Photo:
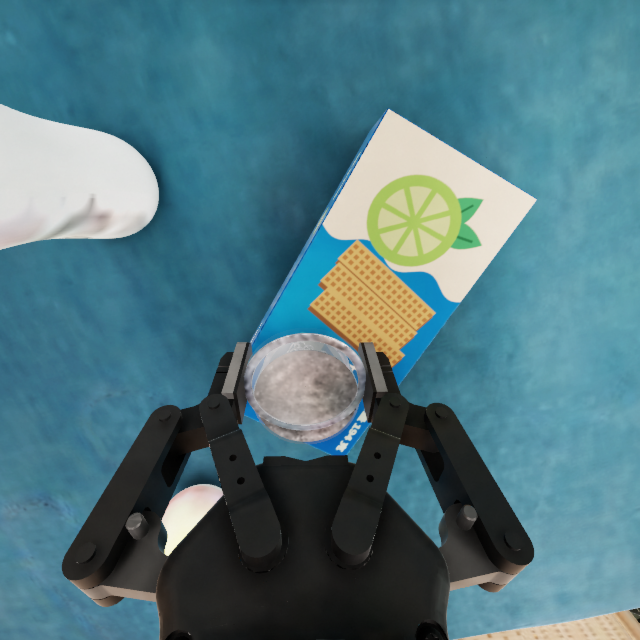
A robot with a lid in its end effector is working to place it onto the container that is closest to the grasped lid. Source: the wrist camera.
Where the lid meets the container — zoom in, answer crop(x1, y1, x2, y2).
crop(180, 210, 430, 460)
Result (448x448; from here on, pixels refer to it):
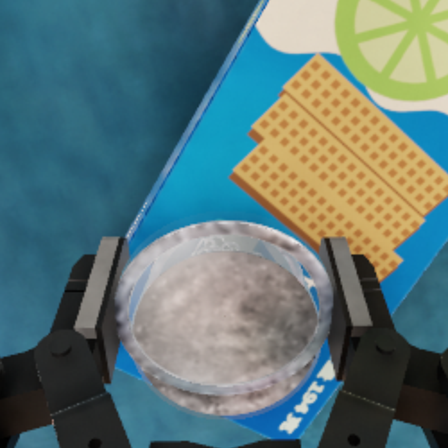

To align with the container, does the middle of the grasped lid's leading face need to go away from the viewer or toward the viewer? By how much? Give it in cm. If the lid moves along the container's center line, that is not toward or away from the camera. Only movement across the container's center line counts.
1.61 cm away

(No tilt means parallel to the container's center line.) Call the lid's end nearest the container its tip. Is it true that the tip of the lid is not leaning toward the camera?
No

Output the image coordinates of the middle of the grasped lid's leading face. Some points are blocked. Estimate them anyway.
[224, 302]

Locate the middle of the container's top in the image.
[226, 337]

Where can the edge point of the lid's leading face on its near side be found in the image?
[225, 210]

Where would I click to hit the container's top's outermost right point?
[322, 336]

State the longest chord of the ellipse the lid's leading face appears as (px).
212

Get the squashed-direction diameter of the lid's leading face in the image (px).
168

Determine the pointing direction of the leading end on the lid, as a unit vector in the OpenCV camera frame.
[-0.06, -0.48, 0.88]

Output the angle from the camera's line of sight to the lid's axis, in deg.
38.5

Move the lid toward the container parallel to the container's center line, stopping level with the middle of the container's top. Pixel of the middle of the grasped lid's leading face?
[224, 289]

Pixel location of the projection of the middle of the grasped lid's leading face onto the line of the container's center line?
[226, 352]
